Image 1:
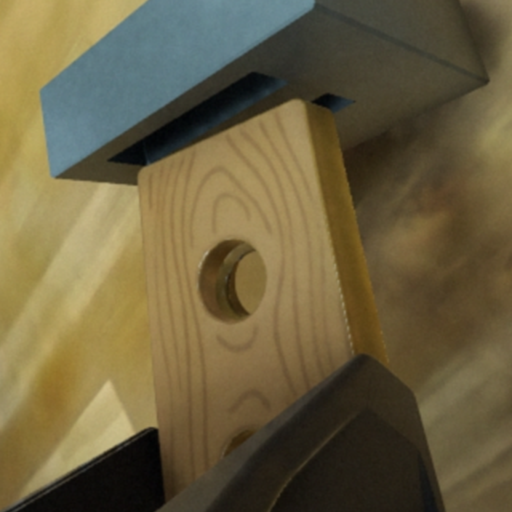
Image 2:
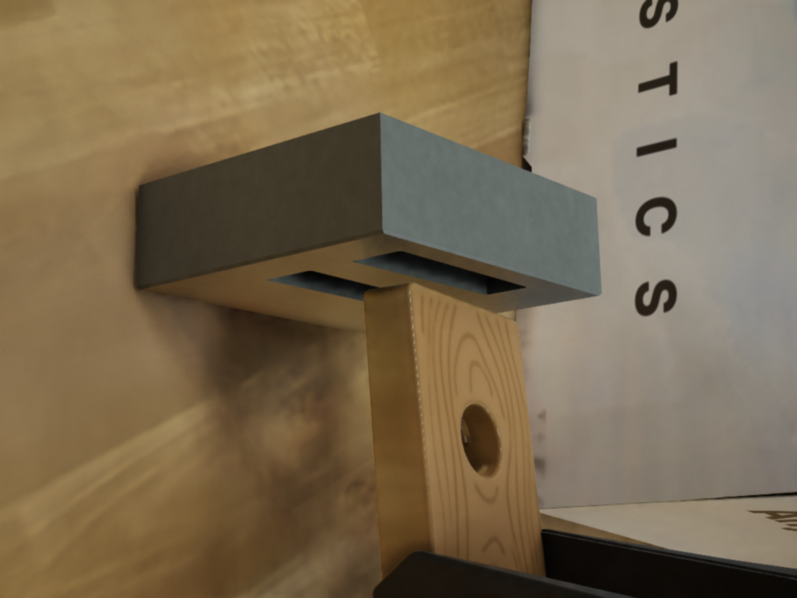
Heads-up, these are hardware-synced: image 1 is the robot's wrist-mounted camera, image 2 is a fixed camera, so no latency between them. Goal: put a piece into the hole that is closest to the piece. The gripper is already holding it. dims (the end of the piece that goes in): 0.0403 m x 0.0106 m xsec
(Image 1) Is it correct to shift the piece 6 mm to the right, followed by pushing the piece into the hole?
Not yet. That move goes the wrong way. Swing the piece's rear end 4° to the right and 3° further from the camera, pivoting on its leading end. Twist it 4° anticlockwise, as seen from its rear end. Shift the piece 6 mm to the left. Then slide it straight in.
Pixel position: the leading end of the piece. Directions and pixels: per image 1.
(226, 136)
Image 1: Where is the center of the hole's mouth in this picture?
(192, 124)
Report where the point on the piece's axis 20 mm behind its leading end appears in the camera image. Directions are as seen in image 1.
(241, 239)
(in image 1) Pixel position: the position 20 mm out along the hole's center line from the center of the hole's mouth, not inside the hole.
(213, 225)
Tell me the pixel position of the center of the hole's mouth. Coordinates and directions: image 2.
(445, 274)
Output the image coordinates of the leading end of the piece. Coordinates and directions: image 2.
(445, 301)
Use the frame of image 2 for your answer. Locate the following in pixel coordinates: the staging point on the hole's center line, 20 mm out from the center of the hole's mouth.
(448, 379)
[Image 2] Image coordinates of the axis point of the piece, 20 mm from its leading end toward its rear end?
(454, 403)
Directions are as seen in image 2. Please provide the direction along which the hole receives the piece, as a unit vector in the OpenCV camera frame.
[-0.02, -0.98, 0.21]
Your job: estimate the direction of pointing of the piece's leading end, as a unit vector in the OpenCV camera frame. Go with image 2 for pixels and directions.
[-0.07, -0.96, 0.27]
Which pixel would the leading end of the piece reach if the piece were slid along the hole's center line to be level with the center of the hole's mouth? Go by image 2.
(445, 281)
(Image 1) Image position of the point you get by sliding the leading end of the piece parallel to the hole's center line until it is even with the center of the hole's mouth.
(221, 117)
